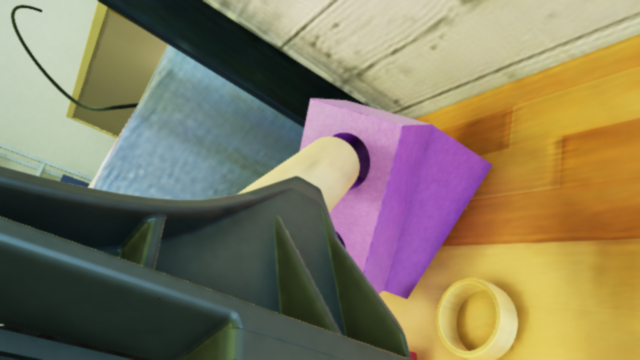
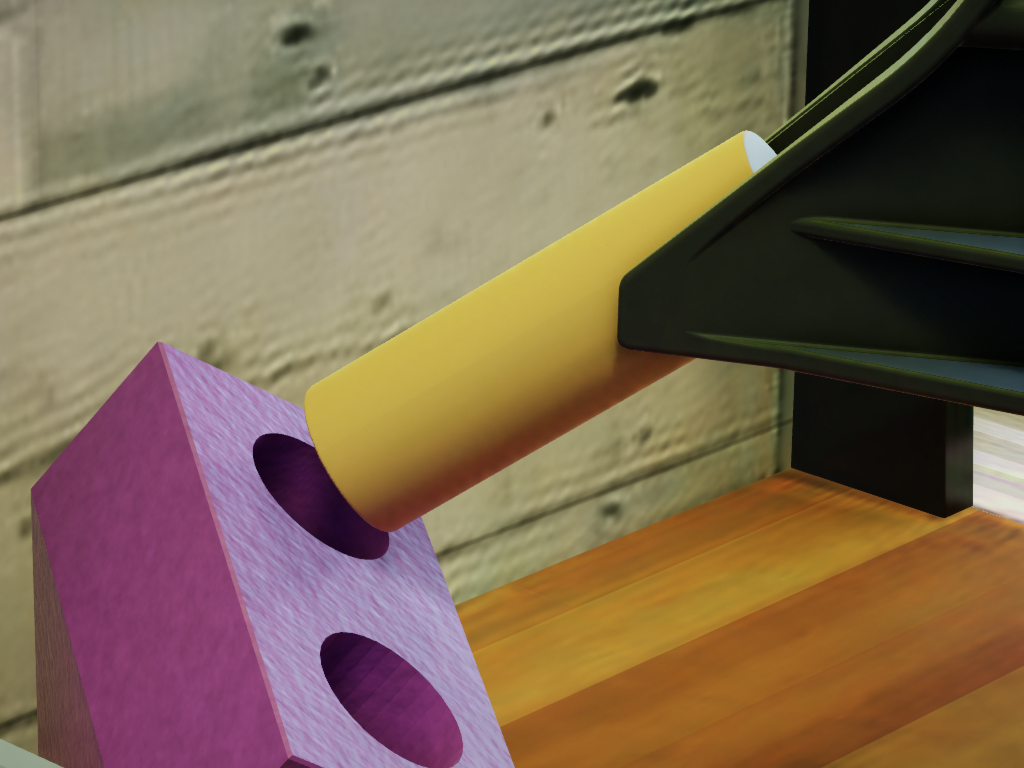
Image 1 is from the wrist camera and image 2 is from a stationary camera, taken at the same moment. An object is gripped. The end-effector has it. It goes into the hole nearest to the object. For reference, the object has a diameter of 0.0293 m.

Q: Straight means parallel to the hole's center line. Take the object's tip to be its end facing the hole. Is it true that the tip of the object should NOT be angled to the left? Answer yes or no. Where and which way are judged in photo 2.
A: yes
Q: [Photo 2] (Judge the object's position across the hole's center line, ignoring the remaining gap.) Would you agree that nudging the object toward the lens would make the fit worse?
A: Yes
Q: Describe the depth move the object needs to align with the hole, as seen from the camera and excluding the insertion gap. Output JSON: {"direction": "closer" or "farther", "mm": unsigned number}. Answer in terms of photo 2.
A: {"direction": "farther", "mm": 2}
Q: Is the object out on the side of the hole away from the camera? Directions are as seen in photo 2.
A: No
